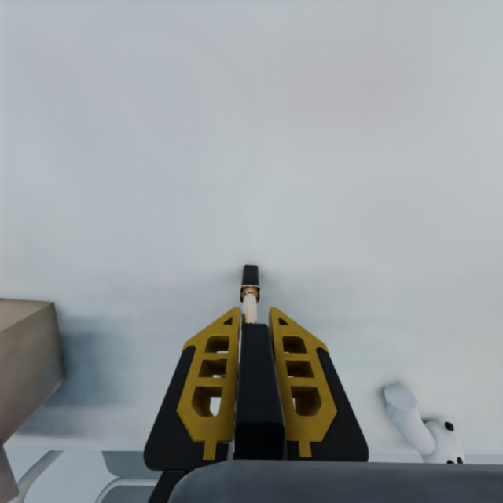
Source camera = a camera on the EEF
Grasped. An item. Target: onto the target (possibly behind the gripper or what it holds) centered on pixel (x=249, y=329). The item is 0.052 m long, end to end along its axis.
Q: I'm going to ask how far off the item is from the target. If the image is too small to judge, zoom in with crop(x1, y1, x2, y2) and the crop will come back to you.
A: crop(230, 290, 340, 400)
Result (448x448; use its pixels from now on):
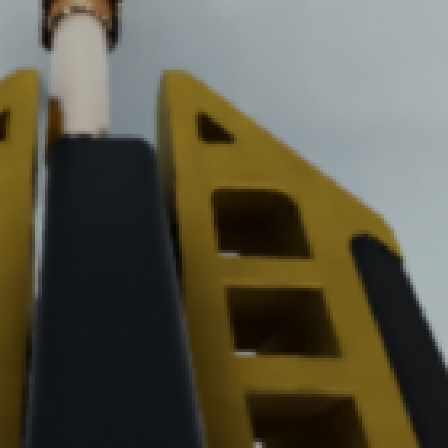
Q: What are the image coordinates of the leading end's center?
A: (101, 186)
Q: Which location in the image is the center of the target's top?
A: (77, 161)
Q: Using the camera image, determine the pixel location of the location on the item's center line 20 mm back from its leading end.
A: (105, 292)
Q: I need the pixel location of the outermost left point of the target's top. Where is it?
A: (43, 161)
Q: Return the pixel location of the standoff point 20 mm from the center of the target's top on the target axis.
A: (74, 281)
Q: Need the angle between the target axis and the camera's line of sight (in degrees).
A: 39.0
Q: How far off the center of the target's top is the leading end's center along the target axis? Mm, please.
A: 1.2 mm
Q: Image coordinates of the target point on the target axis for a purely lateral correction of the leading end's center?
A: (76, 167)
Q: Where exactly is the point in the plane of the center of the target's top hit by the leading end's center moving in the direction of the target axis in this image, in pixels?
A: (100, 180)
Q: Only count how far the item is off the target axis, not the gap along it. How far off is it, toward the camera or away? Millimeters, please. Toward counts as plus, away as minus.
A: -3.2 mm
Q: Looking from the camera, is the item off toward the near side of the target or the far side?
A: Far side
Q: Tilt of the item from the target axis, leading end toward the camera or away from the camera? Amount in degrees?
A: 7.8 degrees away
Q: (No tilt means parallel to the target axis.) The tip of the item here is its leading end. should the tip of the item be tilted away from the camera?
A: no
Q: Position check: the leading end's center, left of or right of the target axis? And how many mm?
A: 3.3 mm right
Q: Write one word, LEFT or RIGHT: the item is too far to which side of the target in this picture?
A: RIGHT
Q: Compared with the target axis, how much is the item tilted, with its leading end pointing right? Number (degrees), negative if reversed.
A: -0.5
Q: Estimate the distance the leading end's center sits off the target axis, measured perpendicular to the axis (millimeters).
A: 4.6
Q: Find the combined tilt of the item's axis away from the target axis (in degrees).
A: 7.8
